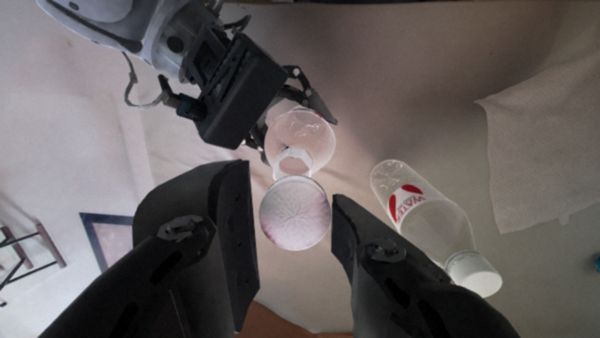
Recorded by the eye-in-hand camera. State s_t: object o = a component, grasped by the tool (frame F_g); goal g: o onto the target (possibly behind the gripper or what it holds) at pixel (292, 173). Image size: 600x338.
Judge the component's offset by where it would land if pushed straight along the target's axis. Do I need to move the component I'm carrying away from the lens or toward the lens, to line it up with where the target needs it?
I need to move it toward the lens.
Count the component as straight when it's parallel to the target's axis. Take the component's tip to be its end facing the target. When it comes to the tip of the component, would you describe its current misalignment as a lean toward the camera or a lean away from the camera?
Away
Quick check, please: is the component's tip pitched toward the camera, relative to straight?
No
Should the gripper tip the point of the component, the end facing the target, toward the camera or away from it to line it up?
Toward the camera
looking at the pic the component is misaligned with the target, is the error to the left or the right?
to the right
